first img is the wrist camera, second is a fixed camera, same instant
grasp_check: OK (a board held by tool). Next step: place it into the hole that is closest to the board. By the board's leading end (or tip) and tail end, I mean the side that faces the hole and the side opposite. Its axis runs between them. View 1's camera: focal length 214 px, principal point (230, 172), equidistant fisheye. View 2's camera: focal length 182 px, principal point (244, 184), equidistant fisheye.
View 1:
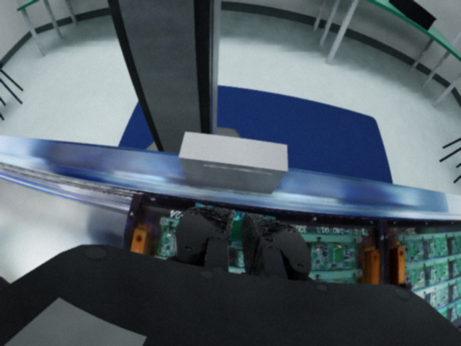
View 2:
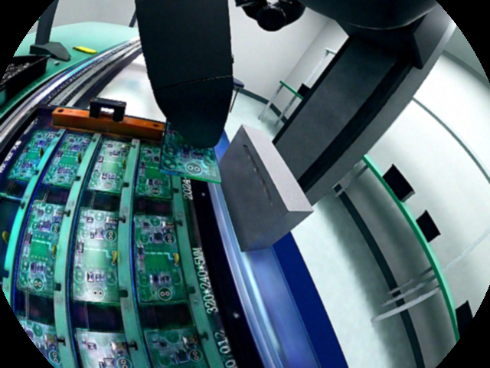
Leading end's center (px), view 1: (236, 210)
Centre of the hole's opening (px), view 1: (238, 169)
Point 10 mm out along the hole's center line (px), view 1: (237, 178)
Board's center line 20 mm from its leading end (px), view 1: (231, 234)
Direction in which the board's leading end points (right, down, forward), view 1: [0.17, -0.88, 0.45]
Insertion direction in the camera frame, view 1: [0.11, -0.89, 0.44]
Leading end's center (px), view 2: (213, 143)
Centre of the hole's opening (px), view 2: (256, 169)
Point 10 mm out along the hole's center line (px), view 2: (246, 167)
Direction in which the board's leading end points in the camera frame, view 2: [0.83, 0.17, 0.53]
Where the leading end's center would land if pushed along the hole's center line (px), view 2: (267, 156)
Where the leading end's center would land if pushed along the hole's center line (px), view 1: (240, 162)

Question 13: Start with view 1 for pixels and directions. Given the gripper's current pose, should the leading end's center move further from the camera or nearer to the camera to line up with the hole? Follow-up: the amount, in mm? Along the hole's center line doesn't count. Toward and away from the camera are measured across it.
Further, 15 mm

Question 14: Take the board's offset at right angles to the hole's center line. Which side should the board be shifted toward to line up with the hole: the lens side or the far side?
the far side

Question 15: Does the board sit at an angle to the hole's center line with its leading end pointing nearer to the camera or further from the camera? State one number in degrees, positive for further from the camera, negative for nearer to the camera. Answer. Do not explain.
1

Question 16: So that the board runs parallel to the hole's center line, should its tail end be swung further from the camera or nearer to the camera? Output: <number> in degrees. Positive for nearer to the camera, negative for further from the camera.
-1
